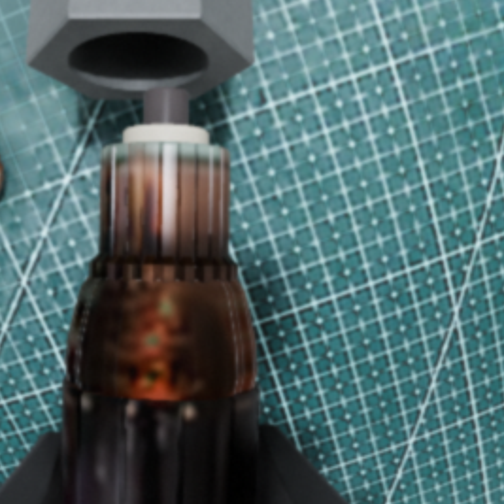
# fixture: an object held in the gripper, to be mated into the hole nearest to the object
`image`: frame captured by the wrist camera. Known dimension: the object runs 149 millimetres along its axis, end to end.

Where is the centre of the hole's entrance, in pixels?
(139, 63)
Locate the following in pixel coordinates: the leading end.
(166, 91)
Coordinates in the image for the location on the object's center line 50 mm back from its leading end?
(160, 424)
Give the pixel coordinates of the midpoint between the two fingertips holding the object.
(157, 457)
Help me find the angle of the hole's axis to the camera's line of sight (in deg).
66°
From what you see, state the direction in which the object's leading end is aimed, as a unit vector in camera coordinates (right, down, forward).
[0.02, -1.00, 0.03]
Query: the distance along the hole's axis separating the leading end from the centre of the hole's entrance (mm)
2.5 mm
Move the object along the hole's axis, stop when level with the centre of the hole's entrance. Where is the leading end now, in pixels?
(166, 75)
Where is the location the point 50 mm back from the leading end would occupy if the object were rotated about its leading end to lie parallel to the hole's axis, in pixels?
(161, 434)
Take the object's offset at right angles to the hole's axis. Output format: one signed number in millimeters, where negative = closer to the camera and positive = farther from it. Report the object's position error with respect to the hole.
4.3
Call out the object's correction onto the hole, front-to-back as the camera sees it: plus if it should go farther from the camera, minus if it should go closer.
-4.3 mm
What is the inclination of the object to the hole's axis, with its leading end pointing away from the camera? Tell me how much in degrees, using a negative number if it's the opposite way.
-9
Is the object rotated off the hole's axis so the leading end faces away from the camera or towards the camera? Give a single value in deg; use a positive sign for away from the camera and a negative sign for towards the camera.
-9
